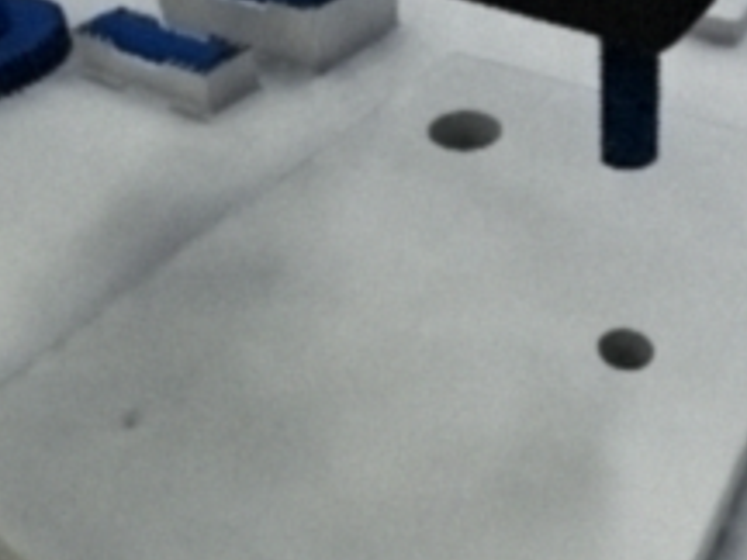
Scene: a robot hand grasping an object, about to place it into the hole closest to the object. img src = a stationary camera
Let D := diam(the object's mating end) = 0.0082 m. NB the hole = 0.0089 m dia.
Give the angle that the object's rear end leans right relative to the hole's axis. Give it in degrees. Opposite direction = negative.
-5
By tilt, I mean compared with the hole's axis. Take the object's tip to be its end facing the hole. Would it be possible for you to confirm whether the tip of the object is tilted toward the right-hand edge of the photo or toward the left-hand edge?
It is tilted toward the right-hand edge.
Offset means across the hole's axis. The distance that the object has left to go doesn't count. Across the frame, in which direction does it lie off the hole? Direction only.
left
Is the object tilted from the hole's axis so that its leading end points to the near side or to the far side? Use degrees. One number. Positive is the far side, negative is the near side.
-9
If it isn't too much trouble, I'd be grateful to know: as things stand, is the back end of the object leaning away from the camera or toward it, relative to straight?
Away
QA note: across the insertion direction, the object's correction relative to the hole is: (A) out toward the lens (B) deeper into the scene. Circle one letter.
A
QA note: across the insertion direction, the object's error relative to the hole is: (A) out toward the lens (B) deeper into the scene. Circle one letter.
B
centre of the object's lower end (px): (629, 158)
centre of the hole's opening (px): (626, 348)
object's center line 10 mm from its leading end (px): (629, 93)
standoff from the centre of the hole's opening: 35.3 mm
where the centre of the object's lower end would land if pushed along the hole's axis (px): (611, 332)
